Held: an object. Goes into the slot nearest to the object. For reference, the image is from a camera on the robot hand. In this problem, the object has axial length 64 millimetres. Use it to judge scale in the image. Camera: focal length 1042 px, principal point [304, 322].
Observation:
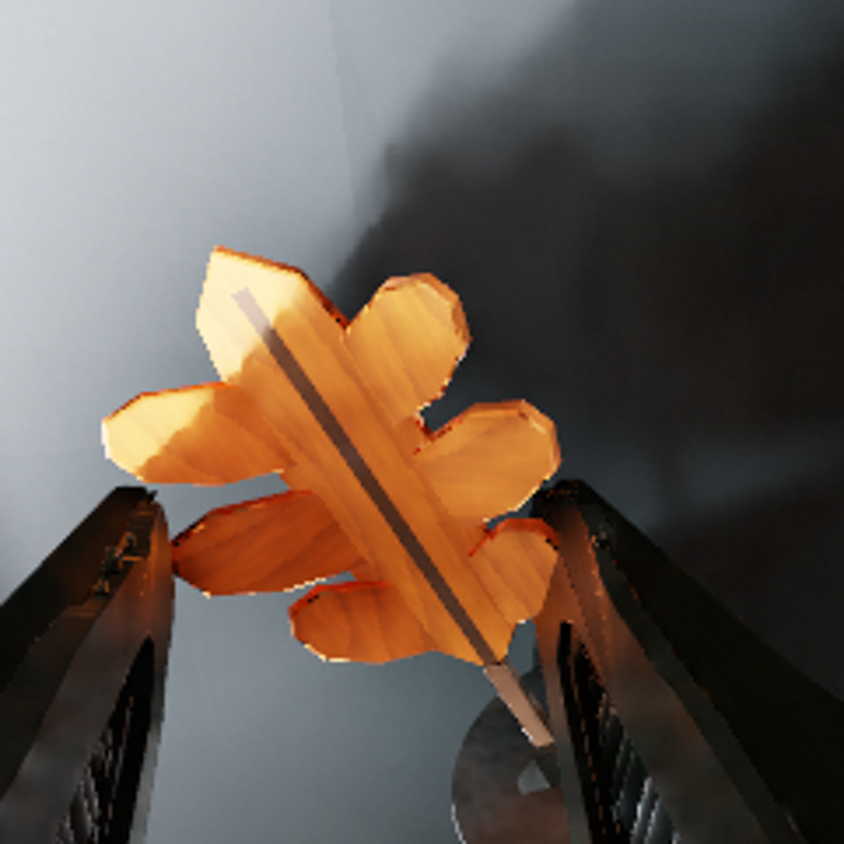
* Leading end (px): [545, 737]
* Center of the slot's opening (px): [585, 762]
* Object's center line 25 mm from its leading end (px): [438, 578]
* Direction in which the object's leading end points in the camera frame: [0.50, 0.76, 0.40]
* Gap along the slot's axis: 0.8 mm
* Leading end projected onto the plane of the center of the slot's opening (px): [548, 743]

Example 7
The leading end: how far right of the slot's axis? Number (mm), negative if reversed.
-2.4

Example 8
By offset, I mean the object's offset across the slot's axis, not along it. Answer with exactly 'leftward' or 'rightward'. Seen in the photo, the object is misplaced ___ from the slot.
leftward

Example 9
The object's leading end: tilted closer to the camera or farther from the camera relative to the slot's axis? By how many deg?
2° farther

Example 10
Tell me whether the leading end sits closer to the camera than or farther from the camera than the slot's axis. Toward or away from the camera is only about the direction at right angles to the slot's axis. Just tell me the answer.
Farther

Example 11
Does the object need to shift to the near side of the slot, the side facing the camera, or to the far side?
near
